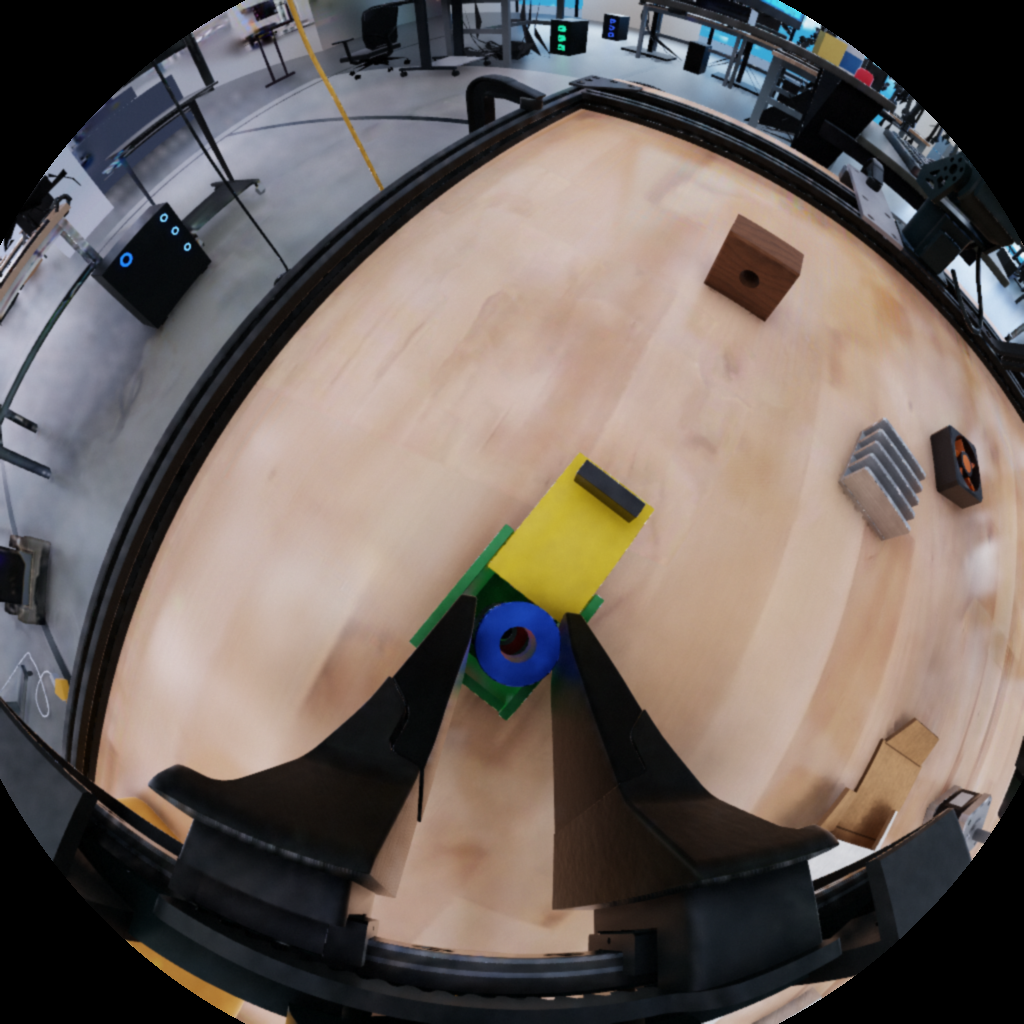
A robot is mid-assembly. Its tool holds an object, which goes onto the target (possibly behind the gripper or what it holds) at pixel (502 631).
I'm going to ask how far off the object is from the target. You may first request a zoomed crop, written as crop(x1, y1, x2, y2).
crop(430, 560, 560, 690)
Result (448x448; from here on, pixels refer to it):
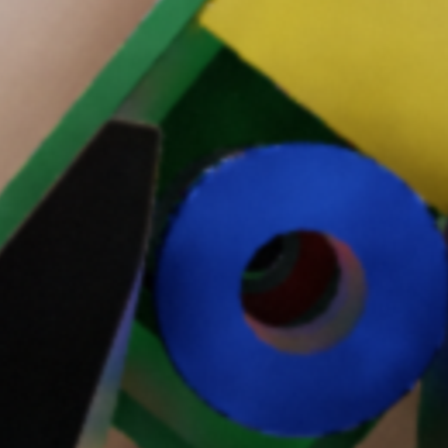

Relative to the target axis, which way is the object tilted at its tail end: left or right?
Right
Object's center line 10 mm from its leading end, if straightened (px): [283, 286]

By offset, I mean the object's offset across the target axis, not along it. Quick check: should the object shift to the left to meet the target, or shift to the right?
It should shift to the left.
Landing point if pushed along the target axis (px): [287, 254]
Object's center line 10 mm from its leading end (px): [298, 286]

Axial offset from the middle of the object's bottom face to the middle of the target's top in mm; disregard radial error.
Unclear from nearly end-on: probably 12 to 26 mm. A look from the side would settle it.
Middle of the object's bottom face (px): [284, 274]
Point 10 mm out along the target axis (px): [245, 253]
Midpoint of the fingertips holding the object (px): [300, 193]
